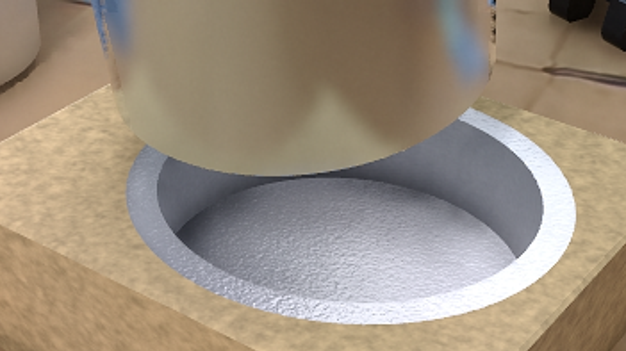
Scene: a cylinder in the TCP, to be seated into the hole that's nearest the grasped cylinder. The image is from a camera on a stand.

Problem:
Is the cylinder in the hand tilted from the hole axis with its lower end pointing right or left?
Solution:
Right
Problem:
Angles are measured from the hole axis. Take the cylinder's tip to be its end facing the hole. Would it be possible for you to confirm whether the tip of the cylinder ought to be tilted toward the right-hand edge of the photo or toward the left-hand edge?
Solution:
It ought to be tilted toward the left-hand edge.
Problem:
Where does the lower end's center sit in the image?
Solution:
[301, 61]
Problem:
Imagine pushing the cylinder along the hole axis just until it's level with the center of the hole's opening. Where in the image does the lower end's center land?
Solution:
[296, 152]
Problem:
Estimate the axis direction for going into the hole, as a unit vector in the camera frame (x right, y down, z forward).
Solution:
[-0.01, 0.79, 0.62]
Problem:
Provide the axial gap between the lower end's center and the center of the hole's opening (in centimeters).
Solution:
2.3 cm
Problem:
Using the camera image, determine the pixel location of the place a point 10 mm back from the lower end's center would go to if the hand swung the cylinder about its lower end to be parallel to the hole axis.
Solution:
[303, 18]
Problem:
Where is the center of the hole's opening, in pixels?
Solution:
[348, 186]
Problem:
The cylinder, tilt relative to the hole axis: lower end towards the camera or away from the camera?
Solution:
Away
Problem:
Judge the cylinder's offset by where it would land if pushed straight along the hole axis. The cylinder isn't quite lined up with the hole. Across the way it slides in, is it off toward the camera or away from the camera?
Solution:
away
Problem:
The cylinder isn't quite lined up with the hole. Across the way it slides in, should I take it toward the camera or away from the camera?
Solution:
toward
